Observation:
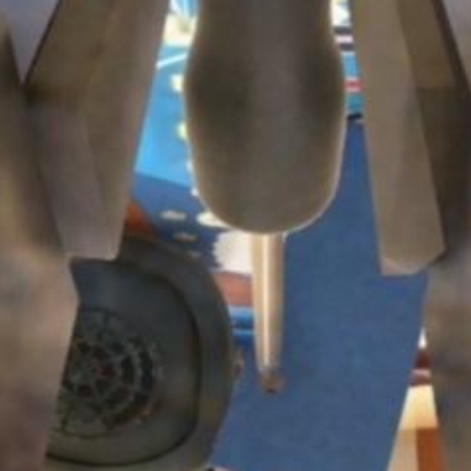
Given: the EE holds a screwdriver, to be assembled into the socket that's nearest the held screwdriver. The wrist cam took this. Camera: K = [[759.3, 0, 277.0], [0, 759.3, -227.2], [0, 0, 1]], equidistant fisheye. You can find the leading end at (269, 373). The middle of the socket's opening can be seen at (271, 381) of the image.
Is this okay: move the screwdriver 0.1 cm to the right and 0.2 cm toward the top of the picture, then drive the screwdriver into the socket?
No. Swing the screwdriver's tail end 12 degrees toward the bottom of the picture, pivoting on its leading end. Then make that move, and slide it straight in.
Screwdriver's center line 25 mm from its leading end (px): (268, 328)
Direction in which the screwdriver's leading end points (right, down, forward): [0.00, 0.91, 0.41]

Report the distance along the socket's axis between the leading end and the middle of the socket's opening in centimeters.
Hard to tell from nearly end-on: roughly 0.9 to 3 cm. A side view would settle it.
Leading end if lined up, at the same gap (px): (272, 366)
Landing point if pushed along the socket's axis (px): (268, 388)
